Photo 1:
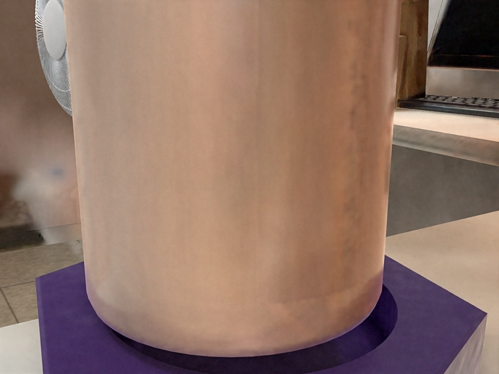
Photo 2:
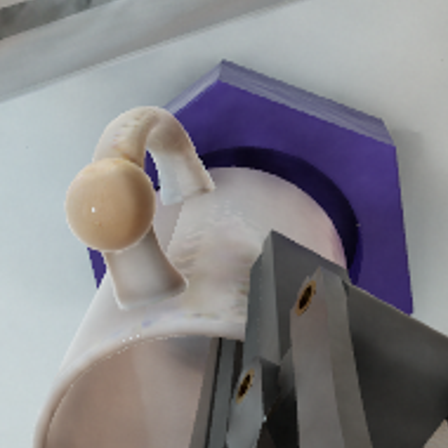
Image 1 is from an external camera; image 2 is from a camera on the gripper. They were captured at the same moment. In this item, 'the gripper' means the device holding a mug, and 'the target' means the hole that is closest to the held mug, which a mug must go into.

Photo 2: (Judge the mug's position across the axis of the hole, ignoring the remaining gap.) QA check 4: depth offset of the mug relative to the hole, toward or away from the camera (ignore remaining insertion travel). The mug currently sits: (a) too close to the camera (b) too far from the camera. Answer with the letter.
b
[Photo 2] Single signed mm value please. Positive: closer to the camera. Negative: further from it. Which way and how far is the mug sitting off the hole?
-3.4
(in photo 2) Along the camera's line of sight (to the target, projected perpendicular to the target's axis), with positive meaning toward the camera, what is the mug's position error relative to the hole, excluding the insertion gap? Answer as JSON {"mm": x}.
{"mm": -3.4}
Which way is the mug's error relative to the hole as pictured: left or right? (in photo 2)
Left
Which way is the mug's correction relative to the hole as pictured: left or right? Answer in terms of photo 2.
Right
